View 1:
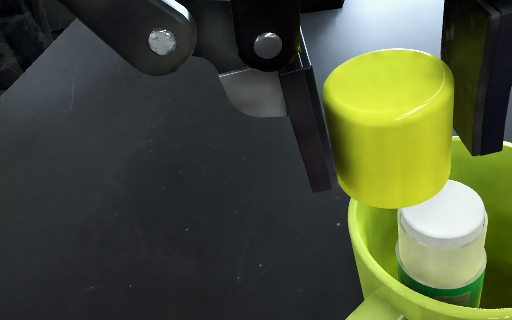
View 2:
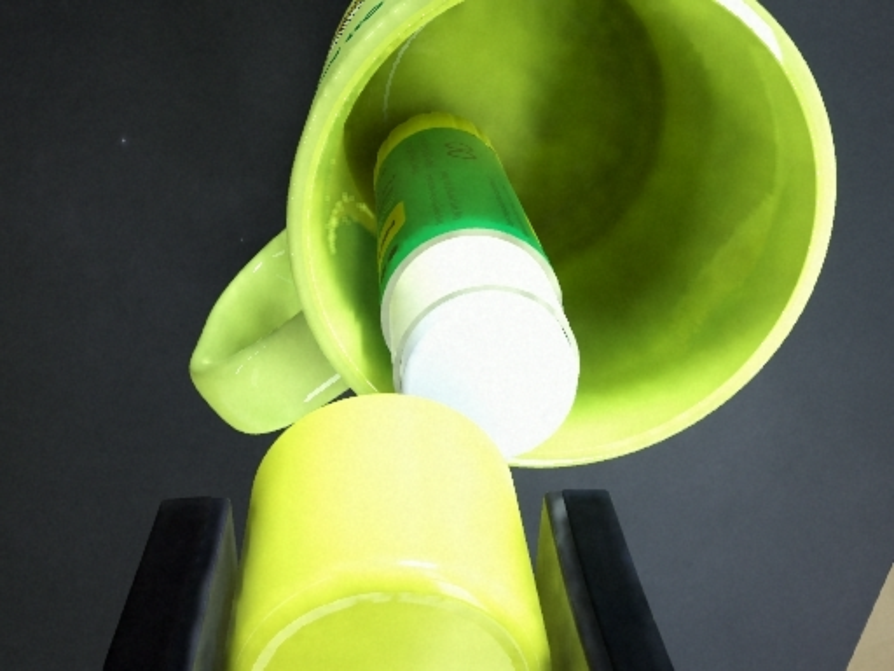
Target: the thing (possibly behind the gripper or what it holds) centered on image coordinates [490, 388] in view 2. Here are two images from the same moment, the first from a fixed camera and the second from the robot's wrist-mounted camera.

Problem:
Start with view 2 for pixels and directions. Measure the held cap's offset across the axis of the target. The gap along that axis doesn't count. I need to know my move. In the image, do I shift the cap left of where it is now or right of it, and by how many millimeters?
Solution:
Right of it, 15 mm
